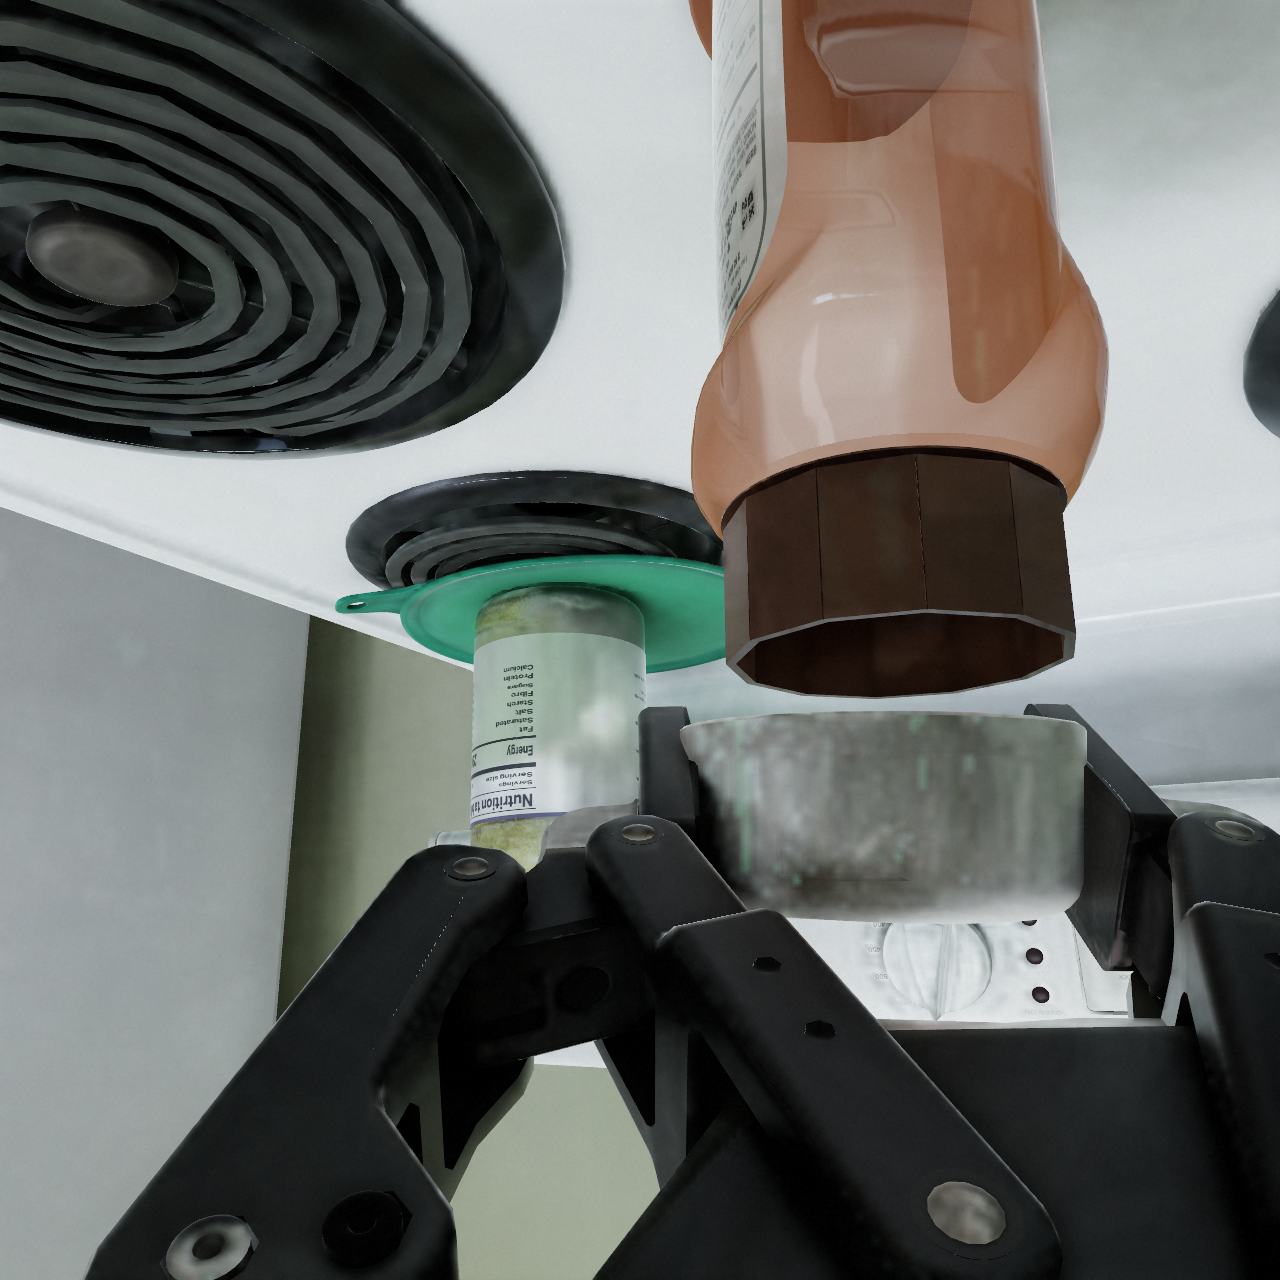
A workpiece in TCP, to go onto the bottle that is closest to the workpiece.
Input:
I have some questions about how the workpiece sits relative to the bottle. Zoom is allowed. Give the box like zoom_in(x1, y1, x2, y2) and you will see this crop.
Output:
zoom_in(480, 340, 1220, 1080)
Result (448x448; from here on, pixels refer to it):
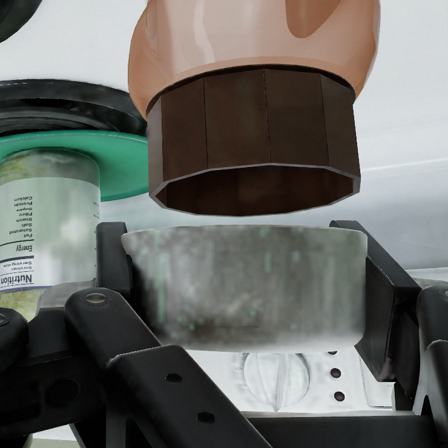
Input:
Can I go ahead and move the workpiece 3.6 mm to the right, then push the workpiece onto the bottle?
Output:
Not yet. Swing the workpiece's rear end 6° nearer to the camera, pivoting on its leading end. Then make that move, and guide it straight on.
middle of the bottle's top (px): [253, 194]
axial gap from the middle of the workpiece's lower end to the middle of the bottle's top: 9.5 mm
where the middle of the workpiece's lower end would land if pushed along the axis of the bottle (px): [237, 195]
